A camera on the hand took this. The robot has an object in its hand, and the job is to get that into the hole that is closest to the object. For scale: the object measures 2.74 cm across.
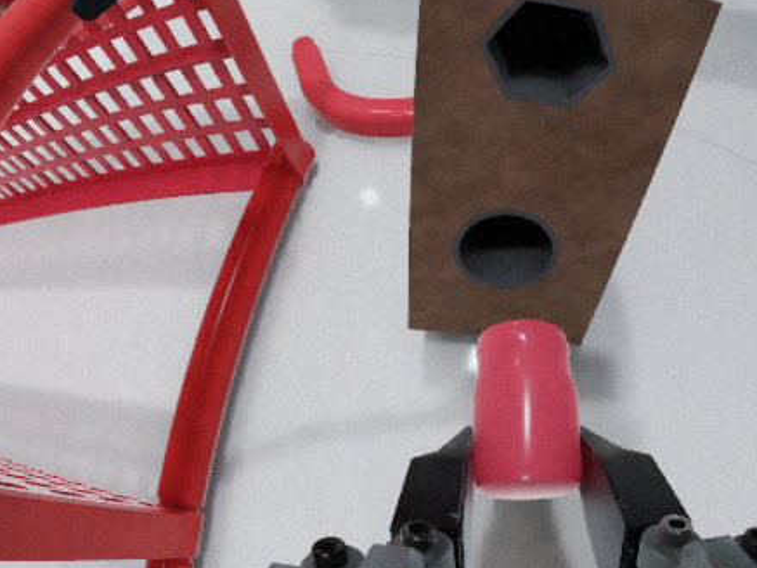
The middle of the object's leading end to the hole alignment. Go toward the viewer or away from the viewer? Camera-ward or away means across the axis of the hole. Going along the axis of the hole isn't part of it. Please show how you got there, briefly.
Leading end at (521, 339), hole at (506, 252)
Gap along the axis ≈ 33.7 mm
Pushed straight in, it lands at (518, 259)
Its miss has a component of 7.5 px away from the viewer
Scale that way ≈ 2.39 px/mm
Offset = 7.5 / 2.39 = 3.1 mm
So: Toward
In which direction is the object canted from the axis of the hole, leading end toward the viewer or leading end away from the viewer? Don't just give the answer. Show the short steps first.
Leading end at (521, 339)
30 mm back along its center line: (527, 446)
If it were straight, that would be at (524, 436)
The difference has a component of 14.2 px away from the viewer
At about 1.93 px/mm, that's 14.2 / 1.93 = 7.4 mm
Its tail end leans asin(7.4 / 30) = 14° that way, so its leading end points toward the viewer
So: Toward
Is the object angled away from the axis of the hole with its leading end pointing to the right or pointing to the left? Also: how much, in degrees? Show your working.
Leading end at (521, 339)
30 mm back along its center line: (527, 446)
If it were straight, that would be at (524, 436)
The difference has a component of 2.8 px to the right
At about 4.05 px/mm, that's 2.8 / 4.05 = 0.7 mm
Its tail end leans asin(0.7 / 30) = 1° that way, so its leading end points to the left
So: 1° left
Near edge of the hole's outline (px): (504, 214)
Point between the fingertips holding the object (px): (522, 434)
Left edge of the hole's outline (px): (459, 253)
